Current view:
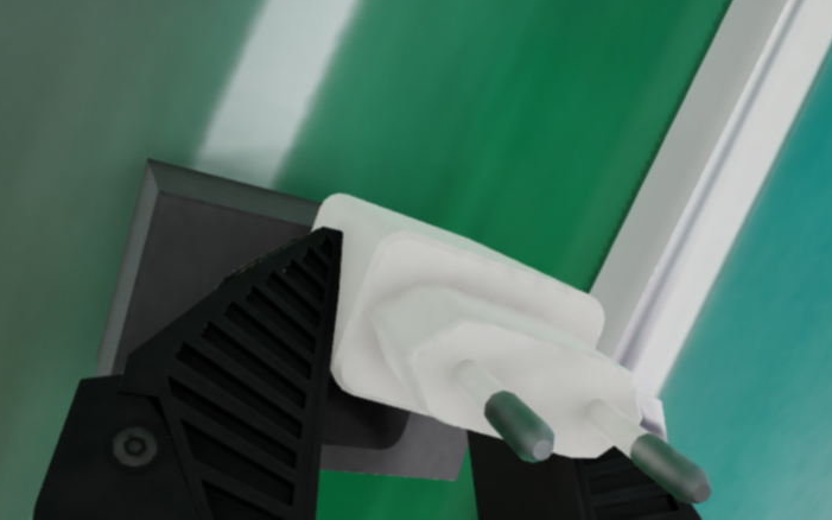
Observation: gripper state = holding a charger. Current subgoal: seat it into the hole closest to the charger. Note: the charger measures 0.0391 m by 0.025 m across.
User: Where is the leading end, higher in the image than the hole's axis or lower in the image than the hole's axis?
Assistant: higher
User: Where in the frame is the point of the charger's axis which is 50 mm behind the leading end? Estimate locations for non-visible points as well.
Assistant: [472, 340]
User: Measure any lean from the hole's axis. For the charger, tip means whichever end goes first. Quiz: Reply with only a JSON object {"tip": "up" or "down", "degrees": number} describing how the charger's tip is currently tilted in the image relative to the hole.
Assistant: {"tip": "down", "degrees": 4.4}
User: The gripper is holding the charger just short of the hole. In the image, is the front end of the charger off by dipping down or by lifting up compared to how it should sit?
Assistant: down
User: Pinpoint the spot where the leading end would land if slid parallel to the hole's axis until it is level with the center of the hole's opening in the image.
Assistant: [375, 259]
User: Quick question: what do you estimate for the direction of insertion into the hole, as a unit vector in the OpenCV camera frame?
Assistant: [-0.36, -0.23, 0.90]
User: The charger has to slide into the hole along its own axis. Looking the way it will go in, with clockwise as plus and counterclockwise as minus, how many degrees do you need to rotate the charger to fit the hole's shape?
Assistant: -4.4°
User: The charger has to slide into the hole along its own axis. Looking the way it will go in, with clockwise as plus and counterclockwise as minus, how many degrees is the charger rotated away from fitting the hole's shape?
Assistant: +4.4°
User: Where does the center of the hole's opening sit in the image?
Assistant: [334, 384]
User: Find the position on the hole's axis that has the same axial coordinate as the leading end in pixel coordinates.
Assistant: [344, 400]
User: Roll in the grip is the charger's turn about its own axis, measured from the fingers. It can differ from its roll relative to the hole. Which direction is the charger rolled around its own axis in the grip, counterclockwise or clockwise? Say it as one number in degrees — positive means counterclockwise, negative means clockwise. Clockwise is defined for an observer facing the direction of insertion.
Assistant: 1.9
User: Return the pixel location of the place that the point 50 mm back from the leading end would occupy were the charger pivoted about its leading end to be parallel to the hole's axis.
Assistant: [509, 359]
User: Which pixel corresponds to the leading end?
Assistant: [388, 269]
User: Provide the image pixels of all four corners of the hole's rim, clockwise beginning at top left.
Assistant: [260, 307], [434, 339], [397, 451], [224, 434]
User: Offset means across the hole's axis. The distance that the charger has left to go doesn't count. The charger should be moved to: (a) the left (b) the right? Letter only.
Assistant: a
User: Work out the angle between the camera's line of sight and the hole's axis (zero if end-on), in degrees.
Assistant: 31.3 deg
